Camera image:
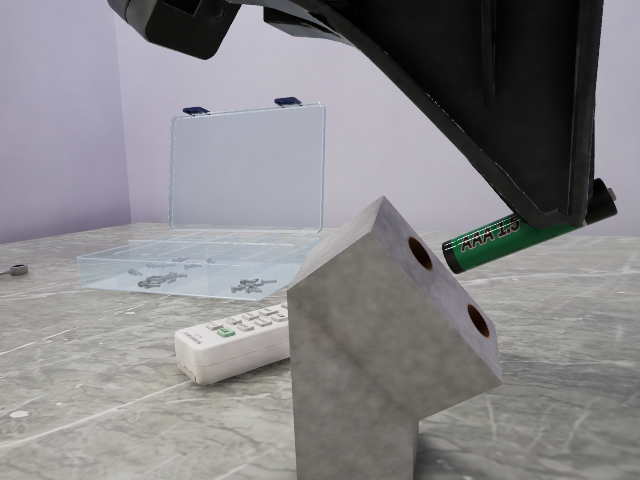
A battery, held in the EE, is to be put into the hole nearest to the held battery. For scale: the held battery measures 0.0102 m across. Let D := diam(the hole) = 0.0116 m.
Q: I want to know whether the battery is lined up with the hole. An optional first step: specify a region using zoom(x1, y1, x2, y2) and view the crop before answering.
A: zoom(380, 160, 550, 330)
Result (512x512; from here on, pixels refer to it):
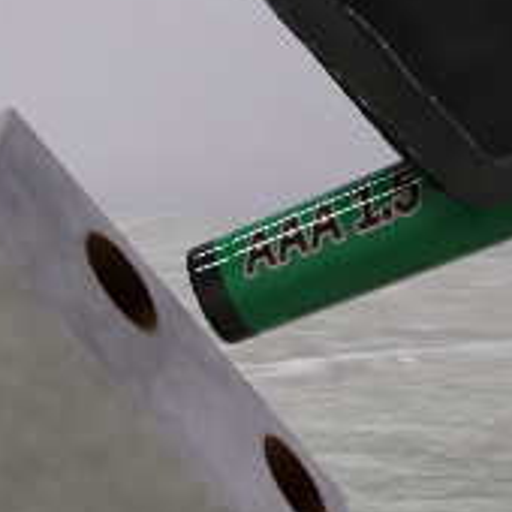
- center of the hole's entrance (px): (121, 281)

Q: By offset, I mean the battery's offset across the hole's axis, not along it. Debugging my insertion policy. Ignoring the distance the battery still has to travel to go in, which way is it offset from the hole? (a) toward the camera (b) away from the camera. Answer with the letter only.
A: a

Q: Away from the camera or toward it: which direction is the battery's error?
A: Toward the camera.
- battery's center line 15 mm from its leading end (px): (356, 238)
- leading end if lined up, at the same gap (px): (182, 242)

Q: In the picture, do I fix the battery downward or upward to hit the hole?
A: Fix it upward in the picture.
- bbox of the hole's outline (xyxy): [85, 233, 156, 329]
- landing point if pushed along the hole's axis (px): (142, 337)
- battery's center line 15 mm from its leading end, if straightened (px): (342, 215)
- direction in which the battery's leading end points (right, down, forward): [-0.80, 0.39, 0.46]

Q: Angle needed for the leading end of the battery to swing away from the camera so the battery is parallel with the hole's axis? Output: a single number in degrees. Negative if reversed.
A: 1.8

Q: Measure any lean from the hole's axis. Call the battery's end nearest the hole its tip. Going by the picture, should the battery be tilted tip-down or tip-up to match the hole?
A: tip-down

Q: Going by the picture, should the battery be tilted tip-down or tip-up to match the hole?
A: tip-down
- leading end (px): (205, 298)
